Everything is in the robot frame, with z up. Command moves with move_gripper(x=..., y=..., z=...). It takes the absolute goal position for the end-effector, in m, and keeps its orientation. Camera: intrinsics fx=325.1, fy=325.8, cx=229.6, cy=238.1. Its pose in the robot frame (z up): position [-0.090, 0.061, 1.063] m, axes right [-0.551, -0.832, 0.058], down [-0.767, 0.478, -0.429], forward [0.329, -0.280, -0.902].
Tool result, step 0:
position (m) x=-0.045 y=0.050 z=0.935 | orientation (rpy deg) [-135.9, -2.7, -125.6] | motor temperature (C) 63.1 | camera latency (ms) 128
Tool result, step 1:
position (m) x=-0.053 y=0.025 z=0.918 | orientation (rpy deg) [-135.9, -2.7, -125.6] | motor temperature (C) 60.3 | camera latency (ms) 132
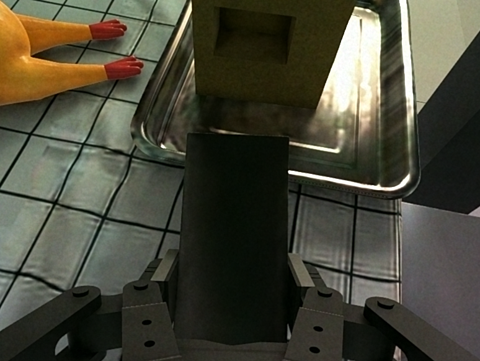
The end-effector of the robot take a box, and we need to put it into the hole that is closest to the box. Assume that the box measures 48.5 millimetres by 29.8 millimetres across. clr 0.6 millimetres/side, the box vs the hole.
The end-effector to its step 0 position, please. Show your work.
Now at x=-0.053 y=0.025 z=0.918
Move by x=0.008 y=0.025 z=0.017
x: -0.053 + 0.008 = -0.045
y: 0.025 + 0.025 = 0.050
z: 0.918 + 0.017 = 0.935
So: move_gripper(x=-0.045, y=0.050, z=0.935)

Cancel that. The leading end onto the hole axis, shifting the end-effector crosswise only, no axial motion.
move_gripper(x=-0.053, y=0.025, z=0.918)
